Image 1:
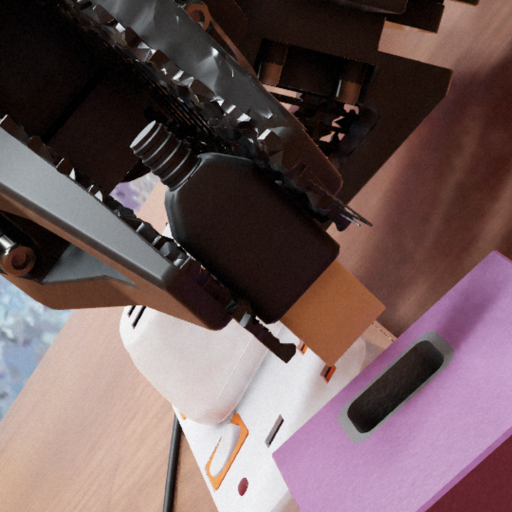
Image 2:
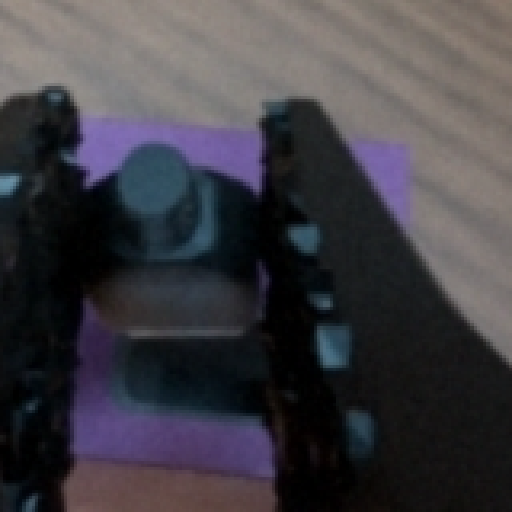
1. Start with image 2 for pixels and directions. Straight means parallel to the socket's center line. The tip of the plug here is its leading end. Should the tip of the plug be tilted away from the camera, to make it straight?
No
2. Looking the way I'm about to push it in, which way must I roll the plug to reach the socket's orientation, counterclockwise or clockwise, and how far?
Clockwise, 7°.
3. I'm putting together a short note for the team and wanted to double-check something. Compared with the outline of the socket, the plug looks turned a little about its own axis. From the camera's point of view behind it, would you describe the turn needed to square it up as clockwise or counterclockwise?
Clockwise
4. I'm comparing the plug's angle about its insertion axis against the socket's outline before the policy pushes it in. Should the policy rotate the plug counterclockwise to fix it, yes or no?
No.
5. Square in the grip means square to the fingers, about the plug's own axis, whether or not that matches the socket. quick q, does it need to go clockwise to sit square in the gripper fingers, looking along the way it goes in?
no
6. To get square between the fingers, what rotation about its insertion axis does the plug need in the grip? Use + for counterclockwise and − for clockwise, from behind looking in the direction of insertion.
2°
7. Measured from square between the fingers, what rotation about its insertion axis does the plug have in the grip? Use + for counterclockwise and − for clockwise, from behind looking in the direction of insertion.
-2°
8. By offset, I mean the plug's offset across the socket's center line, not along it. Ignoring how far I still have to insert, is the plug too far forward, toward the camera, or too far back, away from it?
It's too far back.
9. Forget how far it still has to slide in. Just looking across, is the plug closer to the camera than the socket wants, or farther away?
farther away
